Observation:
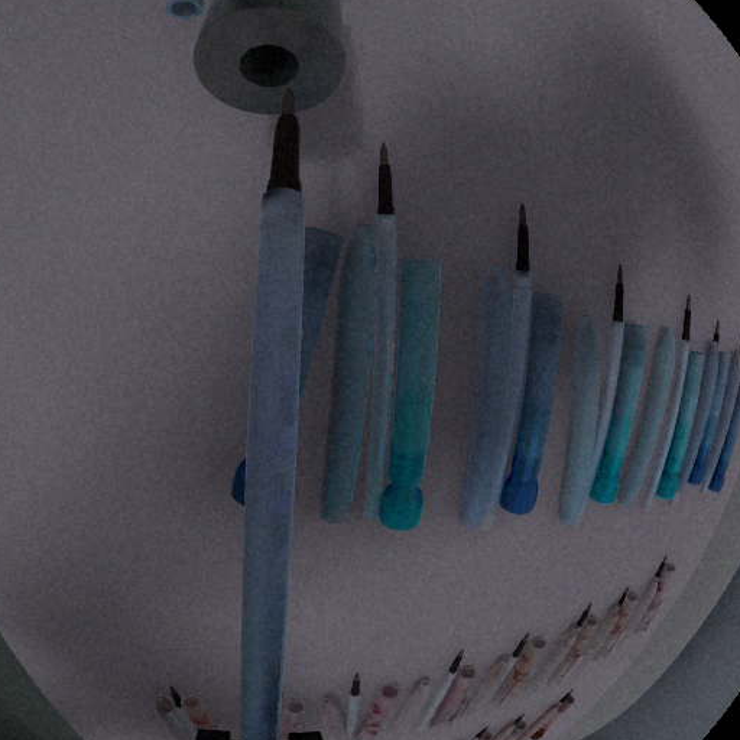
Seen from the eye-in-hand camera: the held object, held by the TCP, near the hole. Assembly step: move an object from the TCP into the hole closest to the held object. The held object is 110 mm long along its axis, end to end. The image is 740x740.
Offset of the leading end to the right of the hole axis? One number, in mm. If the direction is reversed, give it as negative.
3.4
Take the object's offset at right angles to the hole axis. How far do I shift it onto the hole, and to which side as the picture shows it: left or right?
3.4 mm to the left
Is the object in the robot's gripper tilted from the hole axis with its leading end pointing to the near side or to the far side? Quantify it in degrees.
1° to the near side
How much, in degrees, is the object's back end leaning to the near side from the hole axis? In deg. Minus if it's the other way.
-1
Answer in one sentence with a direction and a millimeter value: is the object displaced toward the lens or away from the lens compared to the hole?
It is displaced 1.9 mm away from the lens.
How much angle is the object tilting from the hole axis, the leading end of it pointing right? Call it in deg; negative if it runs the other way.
0
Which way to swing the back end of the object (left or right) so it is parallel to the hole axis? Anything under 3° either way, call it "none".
none
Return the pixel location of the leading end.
[289, 89]
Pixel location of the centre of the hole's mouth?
[268, 66]
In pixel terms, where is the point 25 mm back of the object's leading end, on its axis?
[282, 226]
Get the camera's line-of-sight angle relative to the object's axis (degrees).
42
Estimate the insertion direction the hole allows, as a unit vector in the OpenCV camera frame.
[0.05, -0.99, 0.11]
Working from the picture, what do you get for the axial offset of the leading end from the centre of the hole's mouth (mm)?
3.1
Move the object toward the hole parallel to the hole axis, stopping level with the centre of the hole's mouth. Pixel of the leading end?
[290, 77]
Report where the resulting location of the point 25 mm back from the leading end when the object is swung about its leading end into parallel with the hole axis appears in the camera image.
[281, 225]
